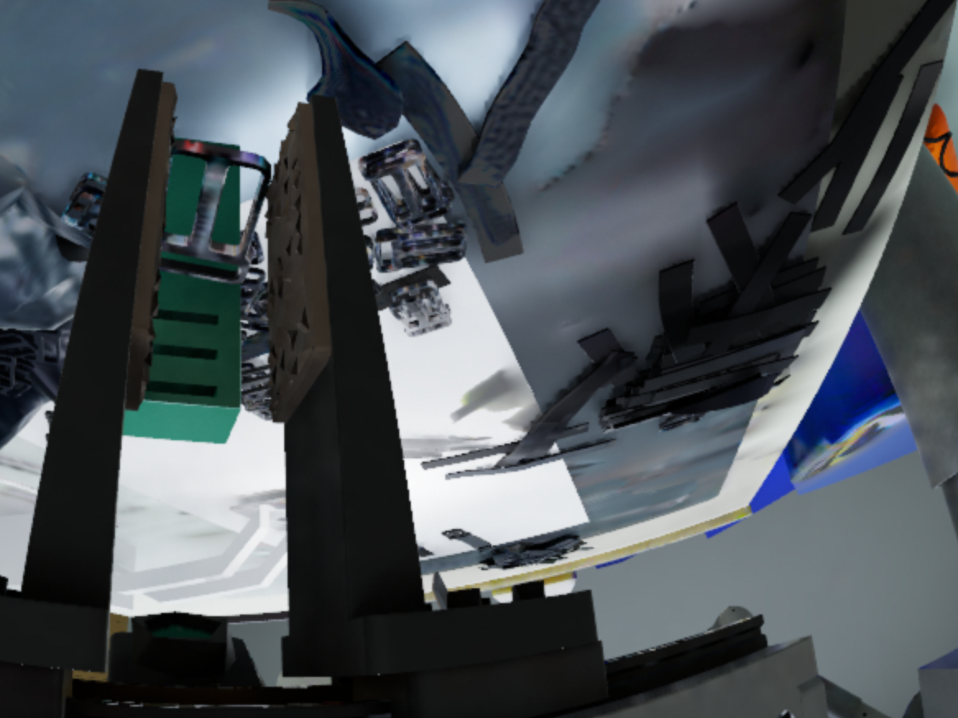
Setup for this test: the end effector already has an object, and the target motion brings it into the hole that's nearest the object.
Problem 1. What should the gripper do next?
Twist the object 5.5 degrees counterclockwise, as seen from its rear end. Shift the object 0.8 mm left. Then guide it straight in.
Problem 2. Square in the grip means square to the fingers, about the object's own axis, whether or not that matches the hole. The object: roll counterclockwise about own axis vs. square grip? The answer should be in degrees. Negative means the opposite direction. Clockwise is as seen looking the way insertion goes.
-5.3
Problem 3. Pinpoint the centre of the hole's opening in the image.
(173, 350)
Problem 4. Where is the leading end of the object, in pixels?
(193, 273)
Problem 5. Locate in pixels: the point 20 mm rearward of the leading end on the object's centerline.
(206, 210)
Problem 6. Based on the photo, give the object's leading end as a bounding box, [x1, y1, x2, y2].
[142, 259, 242, 286]
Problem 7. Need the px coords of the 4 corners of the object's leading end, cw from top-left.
(144, 259), (242, 277), (241, 286), (142, 268)
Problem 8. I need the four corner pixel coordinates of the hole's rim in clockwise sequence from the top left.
(129, 341), (217, 349), (217, 360), (128, 351)
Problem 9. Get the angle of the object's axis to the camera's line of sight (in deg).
36.6
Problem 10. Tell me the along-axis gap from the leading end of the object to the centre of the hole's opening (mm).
33.9
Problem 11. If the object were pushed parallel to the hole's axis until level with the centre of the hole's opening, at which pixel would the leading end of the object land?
(177, 350)
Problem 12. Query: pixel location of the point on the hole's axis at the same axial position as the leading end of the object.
(188, 273)
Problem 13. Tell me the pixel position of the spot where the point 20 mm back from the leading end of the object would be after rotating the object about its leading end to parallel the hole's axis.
(206, 211)
